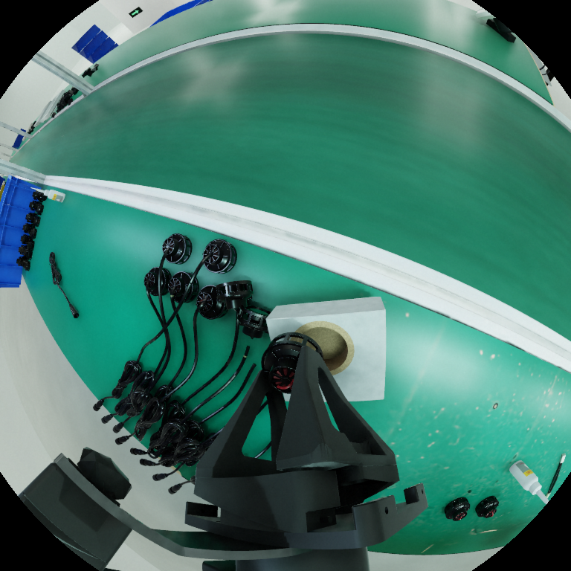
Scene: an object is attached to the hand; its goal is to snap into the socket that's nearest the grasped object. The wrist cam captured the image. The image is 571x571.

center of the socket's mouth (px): (321, 350)
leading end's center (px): (295, 356)
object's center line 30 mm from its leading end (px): (284, 385)
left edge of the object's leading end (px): (268, 348)
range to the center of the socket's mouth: 18.2 cm
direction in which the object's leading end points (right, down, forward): [0.24, -0.30, 0.92]
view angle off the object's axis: 37 degrees
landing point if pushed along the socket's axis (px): (301, 340)
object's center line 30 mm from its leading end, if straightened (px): (283, 384)

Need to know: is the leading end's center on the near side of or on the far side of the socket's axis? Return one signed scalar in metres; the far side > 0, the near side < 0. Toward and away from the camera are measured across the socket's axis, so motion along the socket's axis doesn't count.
-0.0035

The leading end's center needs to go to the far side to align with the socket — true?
yes

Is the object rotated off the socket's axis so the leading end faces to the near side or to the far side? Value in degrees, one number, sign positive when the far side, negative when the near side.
-1

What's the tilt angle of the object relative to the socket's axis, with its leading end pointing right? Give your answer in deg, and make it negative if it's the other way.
-1

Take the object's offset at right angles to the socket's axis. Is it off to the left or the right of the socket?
left

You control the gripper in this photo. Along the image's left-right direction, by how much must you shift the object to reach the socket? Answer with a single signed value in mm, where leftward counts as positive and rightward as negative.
-16.6 mm
